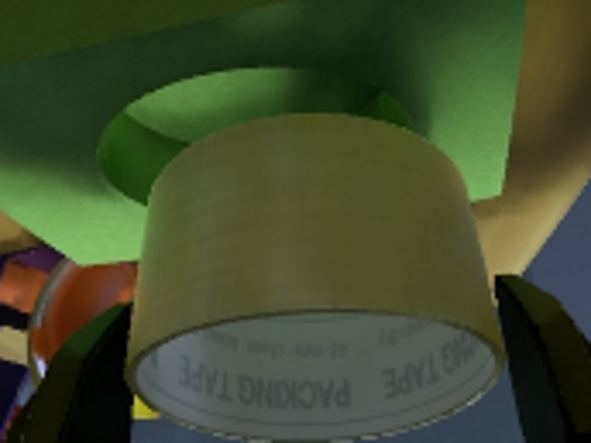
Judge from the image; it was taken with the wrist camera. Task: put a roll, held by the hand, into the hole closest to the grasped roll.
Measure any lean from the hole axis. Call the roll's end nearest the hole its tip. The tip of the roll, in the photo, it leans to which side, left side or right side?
right
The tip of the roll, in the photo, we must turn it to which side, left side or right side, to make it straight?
left
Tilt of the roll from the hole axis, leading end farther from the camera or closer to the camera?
farther
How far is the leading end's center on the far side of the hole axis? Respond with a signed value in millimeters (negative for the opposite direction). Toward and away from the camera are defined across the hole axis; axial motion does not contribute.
3
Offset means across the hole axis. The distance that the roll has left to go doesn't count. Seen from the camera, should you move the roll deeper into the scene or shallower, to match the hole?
Shallower
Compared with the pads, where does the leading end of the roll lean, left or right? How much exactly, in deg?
0.1° right
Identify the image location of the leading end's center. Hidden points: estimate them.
[309, 224]
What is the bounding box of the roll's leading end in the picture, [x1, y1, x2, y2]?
[149, 111, 468, 301]
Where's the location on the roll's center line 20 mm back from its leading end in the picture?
[312, 293]
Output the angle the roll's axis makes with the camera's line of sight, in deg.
54.8
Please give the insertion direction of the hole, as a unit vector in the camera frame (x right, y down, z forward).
[-0.12, -0.80, 0.59]
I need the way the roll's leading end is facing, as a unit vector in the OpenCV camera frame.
[-0.05, -0.64, 0.76]
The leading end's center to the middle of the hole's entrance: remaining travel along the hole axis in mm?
17 mm
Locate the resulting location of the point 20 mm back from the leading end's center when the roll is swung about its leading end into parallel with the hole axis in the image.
[318, 300]
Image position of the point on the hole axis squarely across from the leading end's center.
[263, 224]
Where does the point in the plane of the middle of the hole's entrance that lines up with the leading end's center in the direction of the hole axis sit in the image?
[301, 163]
